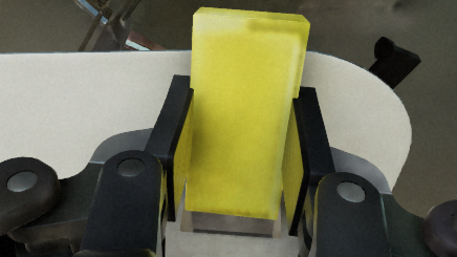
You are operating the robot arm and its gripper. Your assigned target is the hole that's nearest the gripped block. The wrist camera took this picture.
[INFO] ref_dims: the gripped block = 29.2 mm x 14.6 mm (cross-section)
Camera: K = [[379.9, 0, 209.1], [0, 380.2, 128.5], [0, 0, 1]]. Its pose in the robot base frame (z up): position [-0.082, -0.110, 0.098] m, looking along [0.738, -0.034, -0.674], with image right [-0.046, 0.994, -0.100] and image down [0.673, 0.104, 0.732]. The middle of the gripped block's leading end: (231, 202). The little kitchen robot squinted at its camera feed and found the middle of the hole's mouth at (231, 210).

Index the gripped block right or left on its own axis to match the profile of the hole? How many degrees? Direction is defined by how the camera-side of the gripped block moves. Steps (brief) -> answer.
Across its leading end, its midline runs from (187, 197) to (276, 207)
Matched to the hole, that would run from (187, 197) to (276, 207)
So it's rolled about 0°
Answer: 0 degrees

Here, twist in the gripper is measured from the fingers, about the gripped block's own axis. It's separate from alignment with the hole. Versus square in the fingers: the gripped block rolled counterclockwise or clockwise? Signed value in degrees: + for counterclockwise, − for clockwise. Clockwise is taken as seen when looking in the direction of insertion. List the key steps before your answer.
Across its leading end, its midline runs from (187, 197) to (276, 207)
Square in the fingers, that would run from (187, 197) to (276, 207)
So it's rolled about 0°
Answer: 0

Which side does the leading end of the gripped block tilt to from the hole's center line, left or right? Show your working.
Leading end at (231, 202)
50 mm back along its center line: (247, 52)
If it were straight, that would be at (232, 87)
The difference has a component of 15.6 px right
At about 3.93 px/mm, that's 15.6 / 3.93 = 4.0 mm
Its back end leans asin(4.0 / 50) = 5° that way, so its leading end points left
Answer: Left

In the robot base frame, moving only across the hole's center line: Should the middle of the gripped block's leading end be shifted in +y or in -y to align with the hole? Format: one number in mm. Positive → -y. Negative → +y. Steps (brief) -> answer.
Move right ≈ -0.1 mm, along [-0.08, 1.00, -0.05]
Move away from the camera ≈ -0.2 mm, along [0.00, -0.05, -1.00]
y: -0.1 × 1.0 + -0.2 × -0.05 = -0.1 mm
Answer: 0.1

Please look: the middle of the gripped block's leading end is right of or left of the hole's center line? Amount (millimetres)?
Right, 0.1 mm

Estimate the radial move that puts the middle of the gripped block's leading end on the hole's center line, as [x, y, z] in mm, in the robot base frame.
[0.0, 0.0, 0.2]

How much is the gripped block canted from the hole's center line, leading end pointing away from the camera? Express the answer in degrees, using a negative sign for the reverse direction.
-23

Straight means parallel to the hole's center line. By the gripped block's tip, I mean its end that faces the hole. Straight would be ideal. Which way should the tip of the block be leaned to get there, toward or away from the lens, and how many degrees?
Away from the lens, 23°

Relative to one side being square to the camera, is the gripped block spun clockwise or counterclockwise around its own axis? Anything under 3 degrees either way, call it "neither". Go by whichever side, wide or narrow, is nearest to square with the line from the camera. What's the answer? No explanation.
neither
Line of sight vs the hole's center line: 31 degrees
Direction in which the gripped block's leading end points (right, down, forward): [-0.06, 0.91, 0.42]
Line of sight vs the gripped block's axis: 55 degrees
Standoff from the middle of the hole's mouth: 4.5 mm
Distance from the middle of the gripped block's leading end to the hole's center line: 0.2 mm
